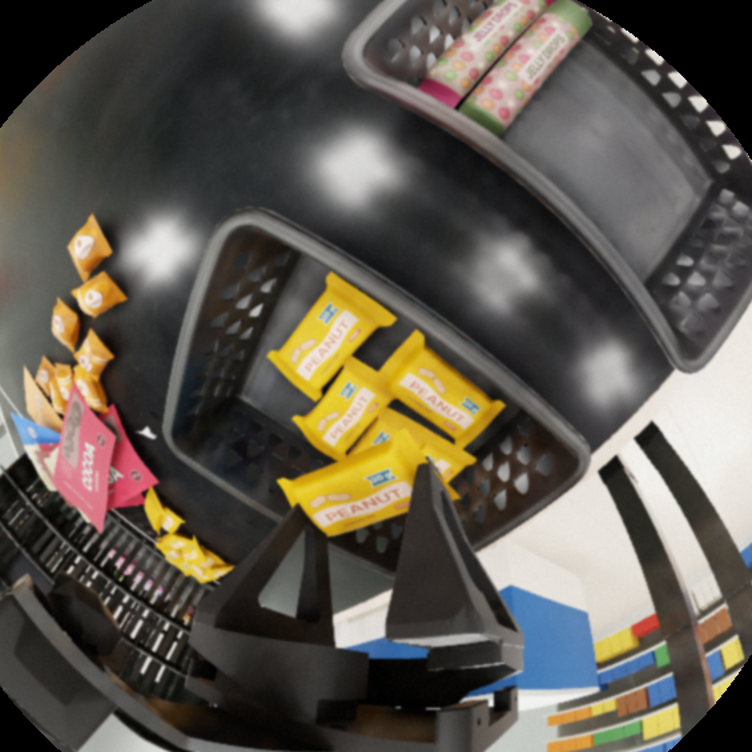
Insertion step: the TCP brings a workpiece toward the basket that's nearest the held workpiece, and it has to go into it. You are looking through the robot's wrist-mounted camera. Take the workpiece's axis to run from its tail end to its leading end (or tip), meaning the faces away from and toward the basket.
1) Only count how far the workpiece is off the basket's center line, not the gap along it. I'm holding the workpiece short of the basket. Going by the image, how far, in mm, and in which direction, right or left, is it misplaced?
9.7 mm, right
